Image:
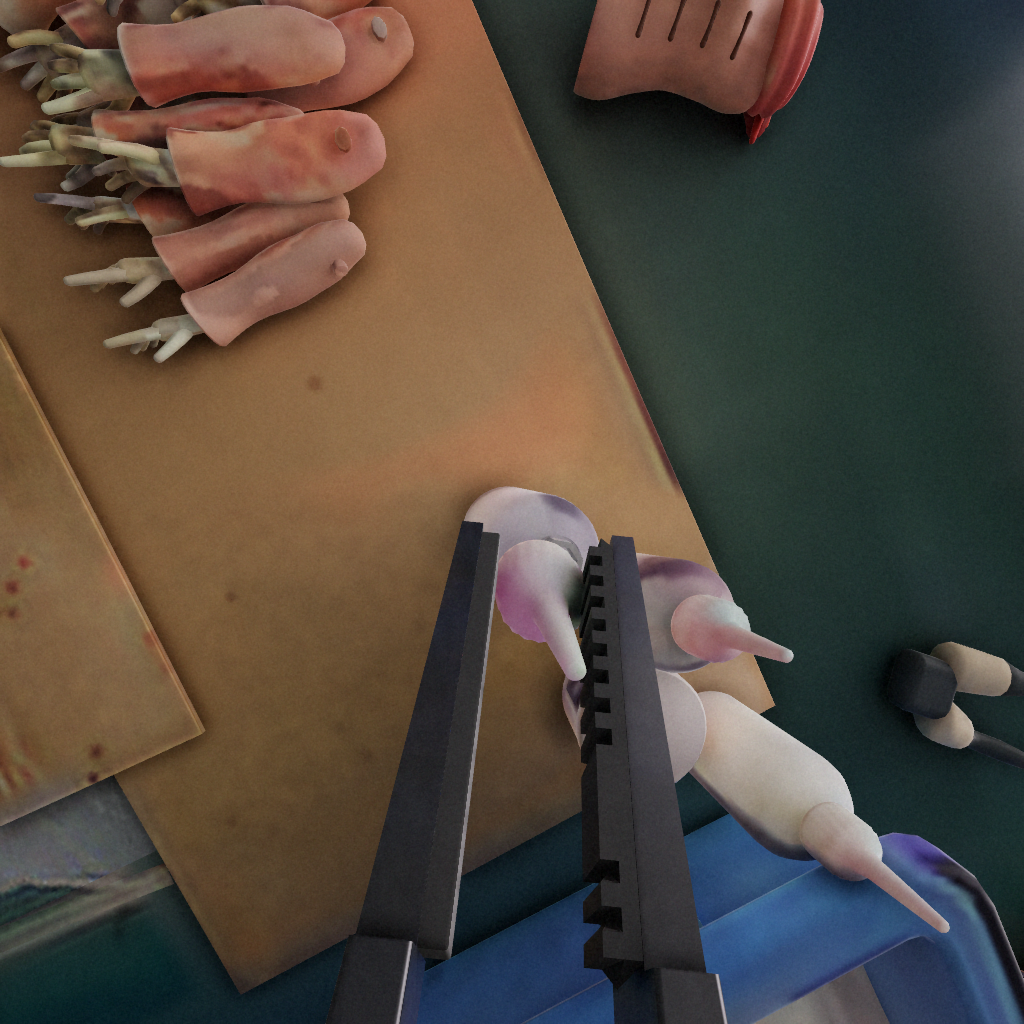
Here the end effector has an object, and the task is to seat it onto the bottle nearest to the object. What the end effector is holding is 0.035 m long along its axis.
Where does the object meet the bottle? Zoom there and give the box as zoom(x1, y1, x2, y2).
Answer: zoom(390, 460, 650, 720)
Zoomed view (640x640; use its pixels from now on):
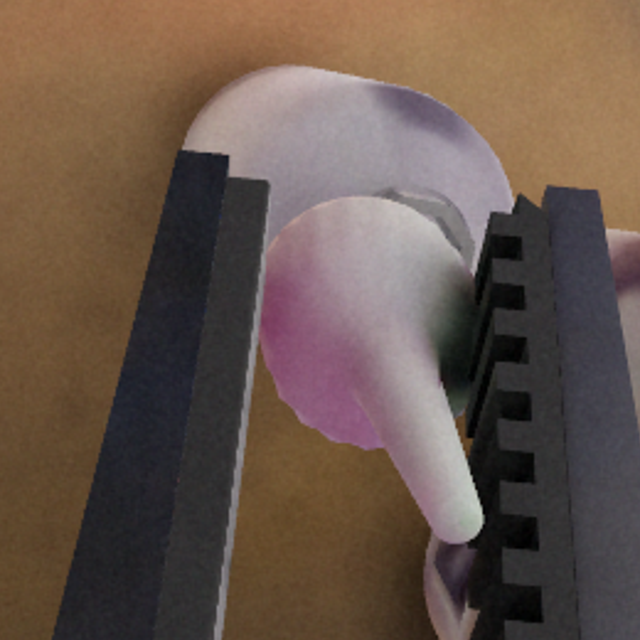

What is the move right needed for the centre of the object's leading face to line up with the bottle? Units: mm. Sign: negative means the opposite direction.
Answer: 10

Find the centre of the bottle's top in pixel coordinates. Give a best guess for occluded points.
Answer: (414, 258)

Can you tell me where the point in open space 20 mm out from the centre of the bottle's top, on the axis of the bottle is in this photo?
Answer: (458, 295)

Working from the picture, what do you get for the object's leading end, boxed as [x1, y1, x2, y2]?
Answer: [252, 192, 460, 394]

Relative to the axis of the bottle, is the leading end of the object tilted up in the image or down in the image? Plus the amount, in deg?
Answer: Up, 9°

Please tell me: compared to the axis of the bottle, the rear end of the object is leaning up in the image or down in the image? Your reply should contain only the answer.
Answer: Down

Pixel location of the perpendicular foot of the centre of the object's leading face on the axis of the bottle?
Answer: (481, 315)

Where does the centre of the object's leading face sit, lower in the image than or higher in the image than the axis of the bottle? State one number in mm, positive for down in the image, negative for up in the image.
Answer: -2

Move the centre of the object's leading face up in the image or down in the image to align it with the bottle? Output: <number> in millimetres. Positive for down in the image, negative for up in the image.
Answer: 2

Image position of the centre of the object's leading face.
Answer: (356, 295)

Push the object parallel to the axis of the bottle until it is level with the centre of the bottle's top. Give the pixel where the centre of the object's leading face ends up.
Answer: (315, 241)
